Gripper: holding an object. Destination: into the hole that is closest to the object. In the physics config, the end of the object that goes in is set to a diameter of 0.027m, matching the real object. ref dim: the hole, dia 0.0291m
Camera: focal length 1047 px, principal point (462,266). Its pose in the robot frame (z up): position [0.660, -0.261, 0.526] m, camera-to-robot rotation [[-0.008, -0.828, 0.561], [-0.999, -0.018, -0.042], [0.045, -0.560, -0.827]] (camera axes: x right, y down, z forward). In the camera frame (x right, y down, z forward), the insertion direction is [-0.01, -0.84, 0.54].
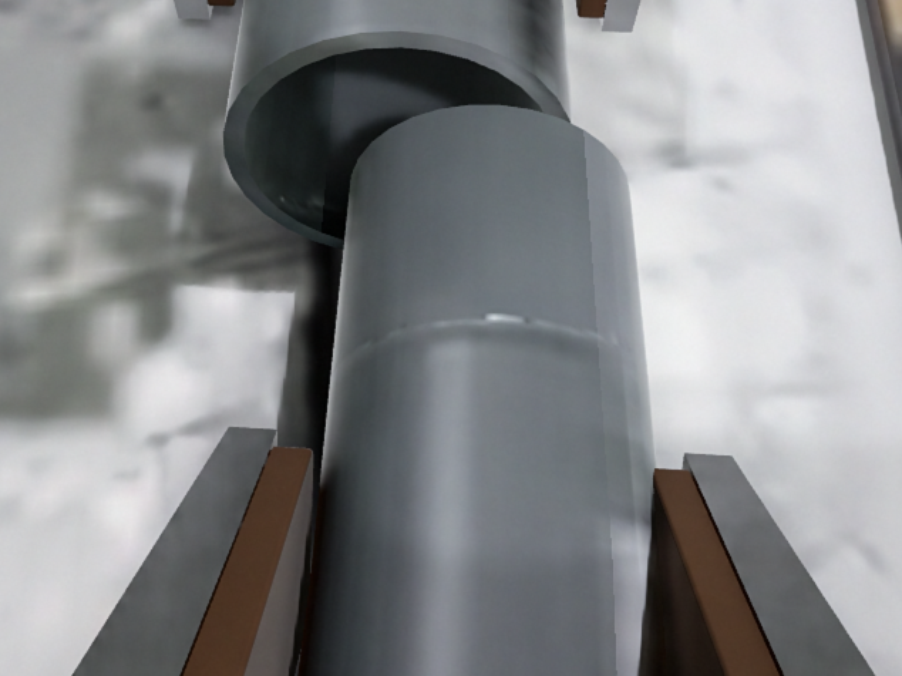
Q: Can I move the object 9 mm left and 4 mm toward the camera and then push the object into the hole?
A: No. Swing the object's rear end 3° right and 2° away from the camera, pivoting on its leading end. Then make that move, and push it straight in.
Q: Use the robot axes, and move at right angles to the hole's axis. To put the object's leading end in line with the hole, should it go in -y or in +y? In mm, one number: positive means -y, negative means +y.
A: -9
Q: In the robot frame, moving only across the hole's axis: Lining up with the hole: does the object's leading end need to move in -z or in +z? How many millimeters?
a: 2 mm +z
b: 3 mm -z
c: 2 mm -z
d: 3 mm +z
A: d
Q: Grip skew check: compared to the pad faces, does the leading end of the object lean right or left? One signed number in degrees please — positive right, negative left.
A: 0
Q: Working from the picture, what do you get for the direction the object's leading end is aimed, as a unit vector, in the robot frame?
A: [1.00, -0.05, -0.02]
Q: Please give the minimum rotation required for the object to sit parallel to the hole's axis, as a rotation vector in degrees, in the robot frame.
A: [0, -2, 3]
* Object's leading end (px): (489,202)
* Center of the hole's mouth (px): (399,156)
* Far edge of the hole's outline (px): (404,244)
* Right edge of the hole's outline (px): (555,156)
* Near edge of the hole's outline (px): (393,43)
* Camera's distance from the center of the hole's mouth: 10.0 cm
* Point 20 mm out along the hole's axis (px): (393,342)
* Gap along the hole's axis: 3 mm
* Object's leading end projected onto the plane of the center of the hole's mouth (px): (488,179)
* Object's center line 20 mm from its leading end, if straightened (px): (494,390)
